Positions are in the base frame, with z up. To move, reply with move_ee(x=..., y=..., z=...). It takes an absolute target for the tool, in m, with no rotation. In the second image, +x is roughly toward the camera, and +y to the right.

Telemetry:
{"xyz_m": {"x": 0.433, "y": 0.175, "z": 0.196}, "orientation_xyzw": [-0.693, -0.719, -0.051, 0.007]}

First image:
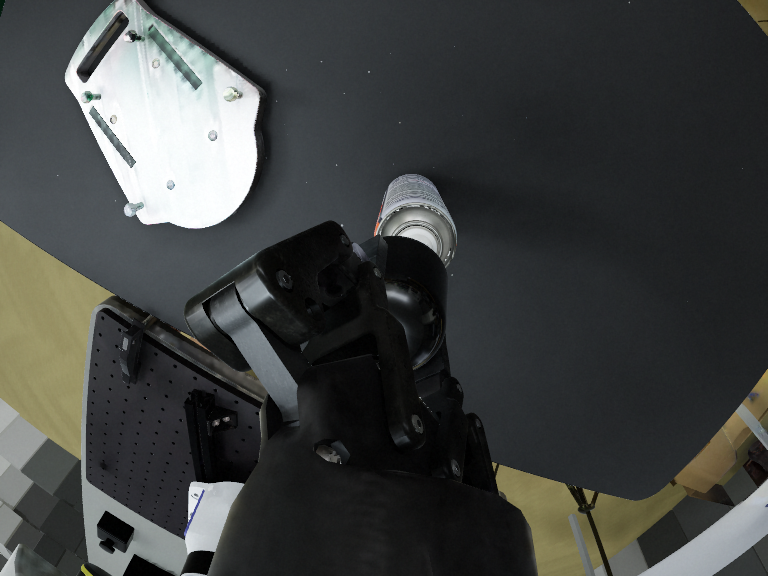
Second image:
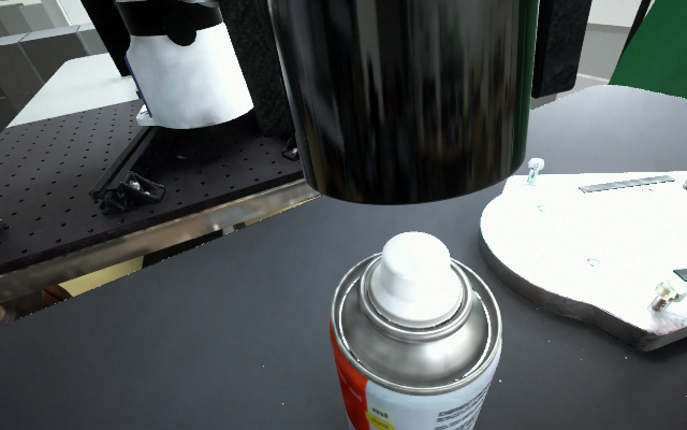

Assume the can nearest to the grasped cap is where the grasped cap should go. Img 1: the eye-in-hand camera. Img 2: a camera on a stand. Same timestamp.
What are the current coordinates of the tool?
{"x": 0.433, "y": 0.175, "z": 0.196}
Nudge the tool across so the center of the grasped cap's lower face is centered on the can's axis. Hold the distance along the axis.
move_ee(x=0.446, y=0.177, z=0.196)
